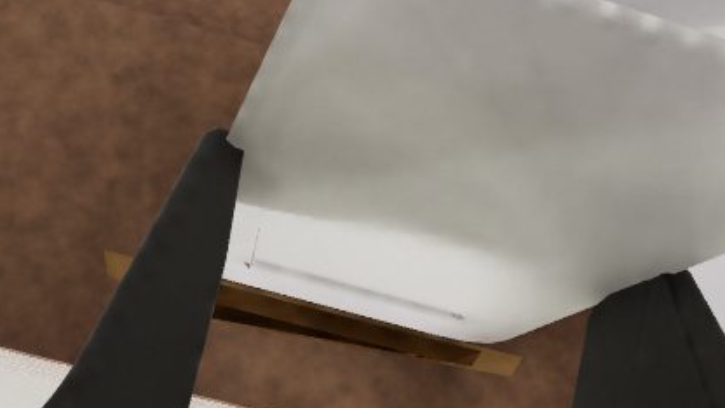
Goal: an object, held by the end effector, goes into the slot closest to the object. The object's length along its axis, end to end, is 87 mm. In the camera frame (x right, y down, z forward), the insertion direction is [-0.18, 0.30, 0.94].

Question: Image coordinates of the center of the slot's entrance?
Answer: (312,326)
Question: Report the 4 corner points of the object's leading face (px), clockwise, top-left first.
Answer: (199,268), (460,337), (459,343), (198,273)
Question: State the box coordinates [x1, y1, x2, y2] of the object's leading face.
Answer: [198, 268, 460, 343]
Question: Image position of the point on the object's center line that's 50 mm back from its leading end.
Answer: (470,204)
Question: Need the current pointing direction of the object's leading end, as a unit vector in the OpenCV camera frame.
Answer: [-0.24, 0.32, 0.92]
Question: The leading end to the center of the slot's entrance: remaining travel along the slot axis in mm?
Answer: Can't tell exactly when looking along the axis: probably 0 to 13 mm. A look from the side would settle it.
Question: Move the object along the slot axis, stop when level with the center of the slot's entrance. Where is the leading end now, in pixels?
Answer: (322,314)
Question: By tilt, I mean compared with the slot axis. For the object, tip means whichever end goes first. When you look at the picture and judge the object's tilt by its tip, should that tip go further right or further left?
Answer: The tip should go further right.
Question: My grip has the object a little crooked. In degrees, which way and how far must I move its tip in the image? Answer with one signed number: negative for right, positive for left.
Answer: -3.4°
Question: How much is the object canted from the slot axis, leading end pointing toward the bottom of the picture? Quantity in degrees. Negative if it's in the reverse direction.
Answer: 1.1
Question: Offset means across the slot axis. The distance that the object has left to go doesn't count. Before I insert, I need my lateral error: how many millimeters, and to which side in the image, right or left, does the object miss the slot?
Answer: 1.3 mm, right
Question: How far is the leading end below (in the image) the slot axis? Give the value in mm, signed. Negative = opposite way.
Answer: -1.5
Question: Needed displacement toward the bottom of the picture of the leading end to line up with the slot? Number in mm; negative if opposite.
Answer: 1.5
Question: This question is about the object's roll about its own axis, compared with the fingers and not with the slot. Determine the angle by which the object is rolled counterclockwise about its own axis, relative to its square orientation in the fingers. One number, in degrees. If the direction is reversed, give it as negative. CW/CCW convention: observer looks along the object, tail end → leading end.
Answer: 0.4
